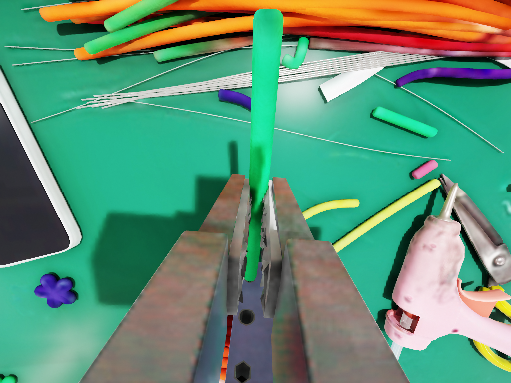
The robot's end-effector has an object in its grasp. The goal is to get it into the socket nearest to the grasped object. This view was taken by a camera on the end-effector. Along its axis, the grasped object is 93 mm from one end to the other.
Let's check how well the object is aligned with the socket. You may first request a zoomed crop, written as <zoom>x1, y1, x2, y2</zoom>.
<zoom>160, 200, 290, 330</zoom>
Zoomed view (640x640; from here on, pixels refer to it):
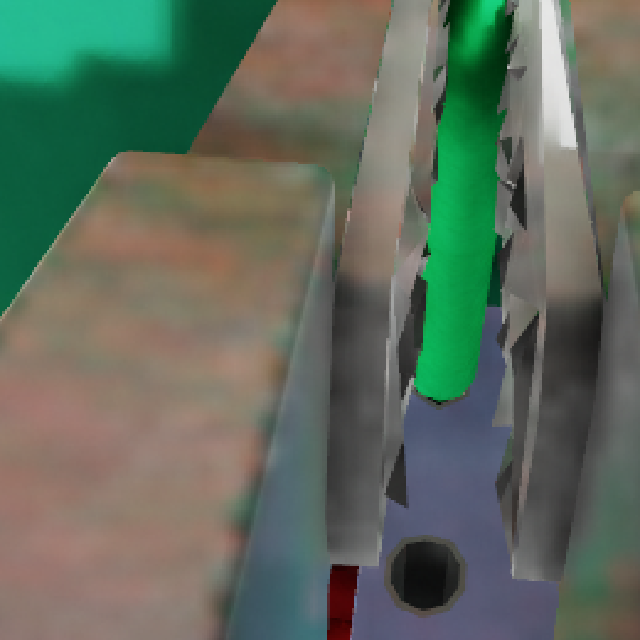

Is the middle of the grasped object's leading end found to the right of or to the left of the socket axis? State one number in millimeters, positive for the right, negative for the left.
-0.2

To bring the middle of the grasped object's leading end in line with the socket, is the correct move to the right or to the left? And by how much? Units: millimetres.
Right, 0.2 mm

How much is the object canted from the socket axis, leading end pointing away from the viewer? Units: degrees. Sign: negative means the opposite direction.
0

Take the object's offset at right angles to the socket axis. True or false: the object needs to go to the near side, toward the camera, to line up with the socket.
True

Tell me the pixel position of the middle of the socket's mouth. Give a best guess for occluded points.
(425, 573)

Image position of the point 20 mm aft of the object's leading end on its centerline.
(451, 236)

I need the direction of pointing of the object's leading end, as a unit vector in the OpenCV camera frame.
[-0.06, 0.80, 0.59]

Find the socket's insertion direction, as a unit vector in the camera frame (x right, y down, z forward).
[-0.07, 0.80, 0.59]

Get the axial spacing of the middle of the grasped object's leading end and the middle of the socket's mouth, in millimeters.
34.5 mm

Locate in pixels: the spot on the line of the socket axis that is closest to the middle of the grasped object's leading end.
(442, 398)

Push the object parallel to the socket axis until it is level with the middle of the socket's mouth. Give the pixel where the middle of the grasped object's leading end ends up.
(425, 552)
